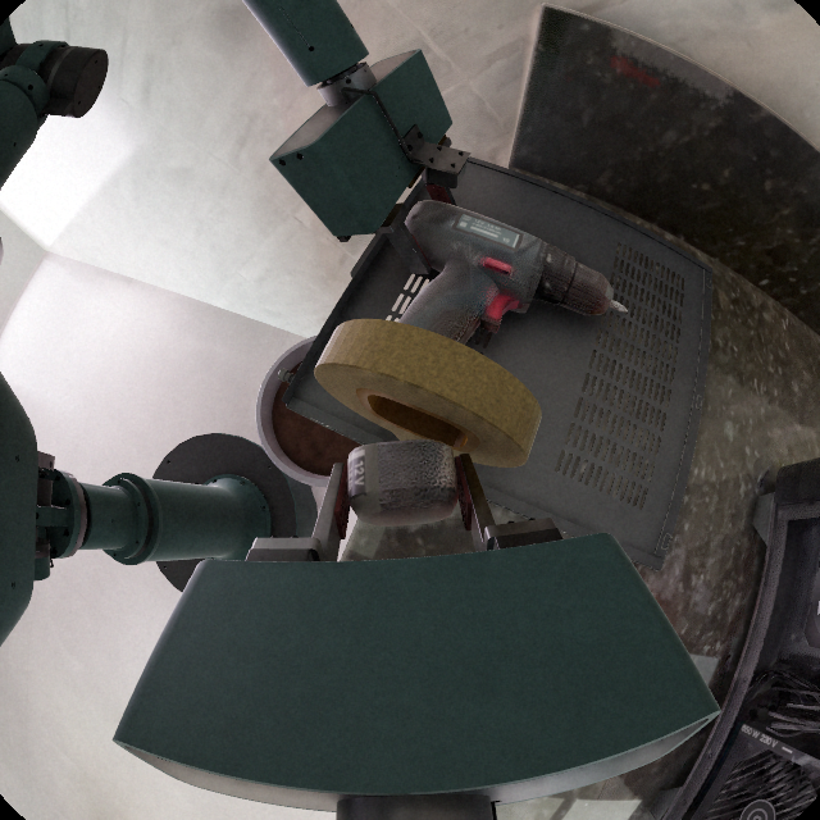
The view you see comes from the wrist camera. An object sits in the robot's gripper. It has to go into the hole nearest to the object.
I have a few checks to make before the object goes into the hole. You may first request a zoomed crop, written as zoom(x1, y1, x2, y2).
zoom(330, 350, 560, 580)
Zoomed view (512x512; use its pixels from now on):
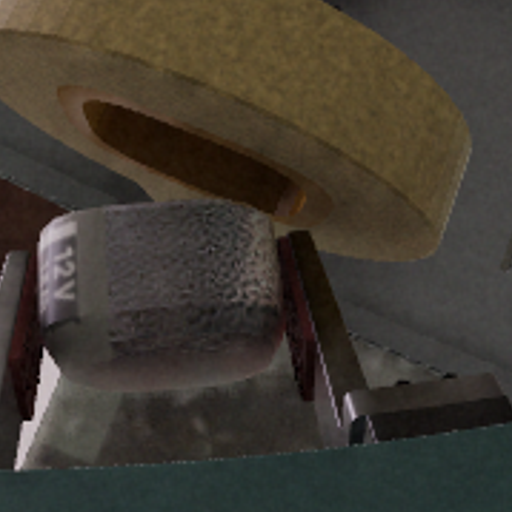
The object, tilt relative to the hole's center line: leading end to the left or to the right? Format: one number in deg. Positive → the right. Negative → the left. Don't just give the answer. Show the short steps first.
Leading end at [157, 245]
30 mm back along its center line: [166, 369]
If it were straight, that would be at [105, 363]
The difference has a component of 56.8 px to the right
At about 4.46 px/mm, that's 56.8 / 4.46 = 12.7 mm
Its back end leans asin(12.7 / 30) = 25° that way, so its leading end points to the left
So: -25
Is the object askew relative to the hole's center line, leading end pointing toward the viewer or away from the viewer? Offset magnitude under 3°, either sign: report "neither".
Away
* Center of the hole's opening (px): [192, 162]
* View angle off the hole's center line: 78°
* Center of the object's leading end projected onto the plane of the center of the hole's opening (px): [193, 163]
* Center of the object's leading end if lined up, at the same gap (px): [156, 244]
